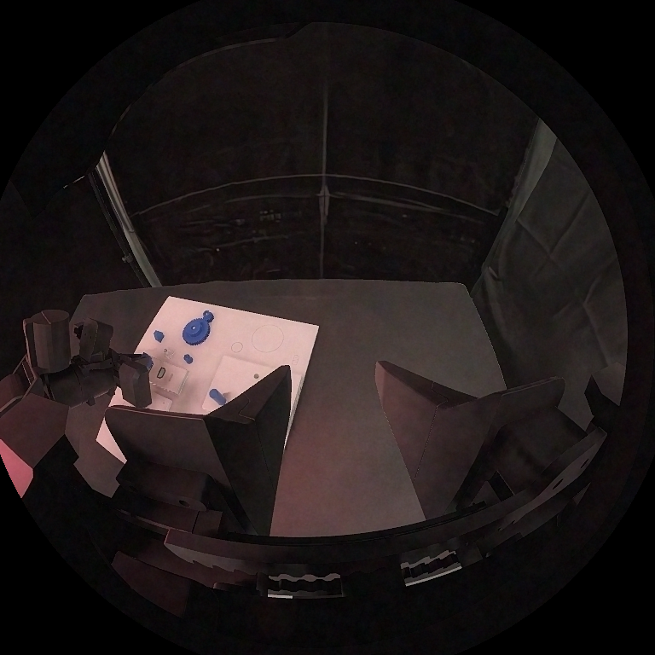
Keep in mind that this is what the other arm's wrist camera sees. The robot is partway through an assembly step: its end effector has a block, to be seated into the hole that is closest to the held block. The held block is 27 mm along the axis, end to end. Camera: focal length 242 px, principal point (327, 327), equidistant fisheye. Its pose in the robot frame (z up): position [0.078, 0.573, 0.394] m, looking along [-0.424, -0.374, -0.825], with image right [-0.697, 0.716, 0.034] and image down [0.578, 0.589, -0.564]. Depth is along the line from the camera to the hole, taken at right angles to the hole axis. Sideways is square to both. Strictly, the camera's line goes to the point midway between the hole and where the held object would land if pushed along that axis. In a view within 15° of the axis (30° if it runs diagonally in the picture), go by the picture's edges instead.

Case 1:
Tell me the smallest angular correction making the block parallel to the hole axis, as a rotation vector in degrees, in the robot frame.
[-1, 1, 0]
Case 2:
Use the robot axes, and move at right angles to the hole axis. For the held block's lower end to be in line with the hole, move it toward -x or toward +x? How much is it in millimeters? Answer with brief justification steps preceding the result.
Move toward the bottom of the picture ≈ -2.2 mm, along [0.94, 0.33, 0.00]
Move further from the camera ≈ -5.7 mm, along [0.33, -0.94, 0.00]
x: -2.2 × 0.94 + -5.7 × 0.33 = -3.9 mm
Answer: -x, 3.9 mm
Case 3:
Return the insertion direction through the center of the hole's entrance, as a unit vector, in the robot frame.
[0.00, 0.00, -1.00]
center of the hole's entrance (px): (161, 373)
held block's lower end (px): (150, 364)
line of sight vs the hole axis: 42°
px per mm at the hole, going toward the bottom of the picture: 0.5
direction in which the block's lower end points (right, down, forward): [-0.03, 0.58, 0.81]
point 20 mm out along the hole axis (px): (156, 368)
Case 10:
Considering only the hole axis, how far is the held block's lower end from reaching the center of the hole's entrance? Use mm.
Hard to tell from this far: probably 0 to 44 mm. A closer look would help.
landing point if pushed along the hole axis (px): (159, 372)
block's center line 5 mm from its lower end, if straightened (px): (148, 363)
